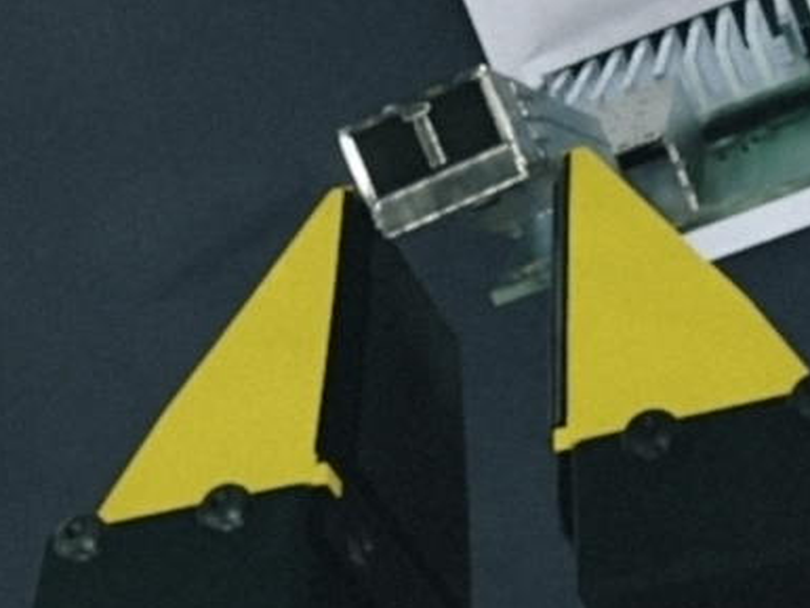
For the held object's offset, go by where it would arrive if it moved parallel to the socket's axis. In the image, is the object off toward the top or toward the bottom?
Top
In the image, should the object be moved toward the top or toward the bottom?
Bottom
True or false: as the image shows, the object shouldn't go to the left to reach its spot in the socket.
True
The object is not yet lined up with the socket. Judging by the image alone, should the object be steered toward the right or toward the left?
Toward the right
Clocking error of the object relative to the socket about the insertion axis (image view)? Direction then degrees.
CCW 3 deg
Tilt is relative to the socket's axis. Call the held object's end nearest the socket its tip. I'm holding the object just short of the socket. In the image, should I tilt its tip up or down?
Up
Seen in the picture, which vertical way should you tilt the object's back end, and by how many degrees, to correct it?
Down, 13°
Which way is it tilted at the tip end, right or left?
right
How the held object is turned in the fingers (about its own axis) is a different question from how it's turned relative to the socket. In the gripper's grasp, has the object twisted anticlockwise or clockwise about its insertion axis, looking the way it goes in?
Anticlockwise
